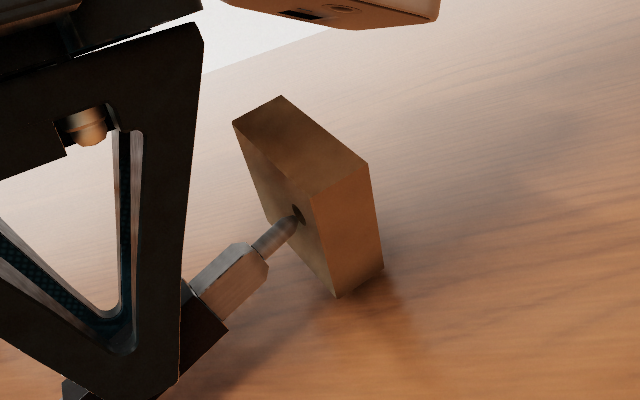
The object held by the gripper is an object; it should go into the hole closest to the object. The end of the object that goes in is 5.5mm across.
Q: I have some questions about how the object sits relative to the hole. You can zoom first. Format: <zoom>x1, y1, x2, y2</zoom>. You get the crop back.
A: <zoom>190, 190, 320, 320</zoom>
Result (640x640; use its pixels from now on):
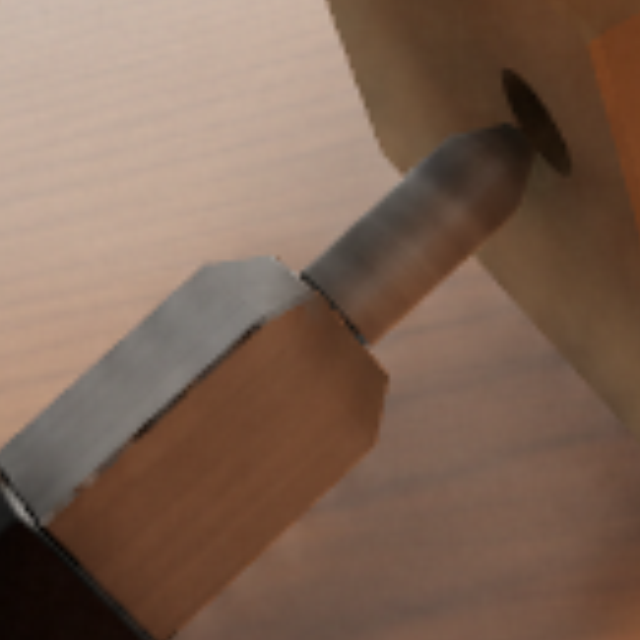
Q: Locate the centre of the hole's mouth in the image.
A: [536, 123]
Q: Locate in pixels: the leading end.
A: [524, 136]
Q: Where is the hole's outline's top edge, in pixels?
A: [503, 68]
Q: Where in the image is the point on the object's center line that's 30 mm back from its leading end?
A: [101, 526]
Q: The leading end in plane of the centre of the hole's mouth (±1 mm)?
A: yes
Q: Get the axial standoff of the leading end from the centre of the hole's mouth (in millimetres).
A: 1 mm
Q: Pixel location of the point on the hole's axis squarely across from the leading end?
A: [527, 128]
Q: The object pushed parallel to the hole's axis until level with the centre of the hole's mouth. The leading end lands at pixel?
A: [533, 130]
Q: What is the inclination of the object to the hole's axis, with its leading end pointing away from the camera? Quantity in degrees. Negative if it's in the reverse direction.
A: -4.2
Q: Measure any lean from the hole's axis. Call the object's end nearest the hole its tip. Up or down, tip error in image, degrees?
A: Up 11.1°
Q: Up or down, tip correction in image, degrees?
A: Down 11.1°
